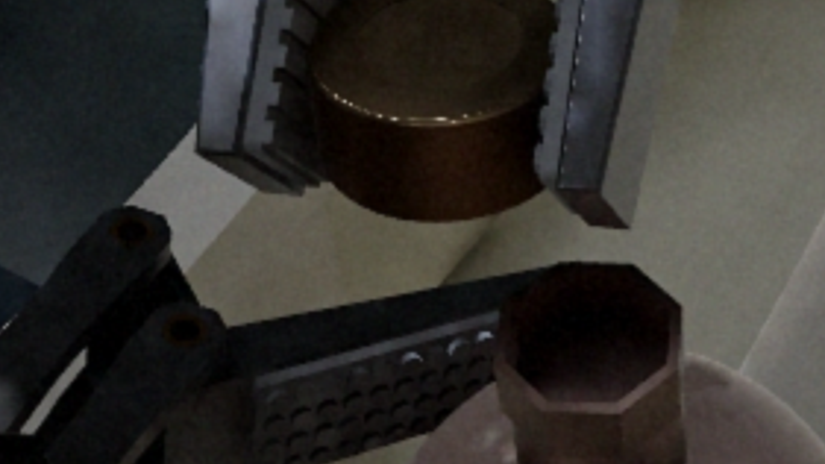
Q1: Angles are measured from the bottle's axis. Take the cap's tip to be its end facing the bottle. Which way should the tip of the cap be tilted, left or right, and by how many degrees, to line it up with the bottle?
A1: Right, 3 degrees
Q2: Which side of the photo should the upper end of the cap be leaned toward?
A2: The left.
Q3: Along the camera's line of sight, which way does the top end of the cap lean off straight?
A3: Away from the camera
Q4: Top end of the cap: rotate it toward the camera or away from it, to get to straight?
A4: Toward
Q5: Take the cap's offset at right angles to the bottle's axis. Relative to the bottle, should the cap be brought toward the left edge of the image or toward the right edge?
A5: It should be brought toward the right edge.
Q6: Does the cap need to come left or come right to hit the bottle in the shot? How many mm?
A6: Right, 12.7 mm
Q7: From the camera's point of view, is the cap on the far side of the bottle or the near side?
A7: The far side
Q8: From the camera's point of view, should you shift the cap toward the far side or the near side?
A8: The near side
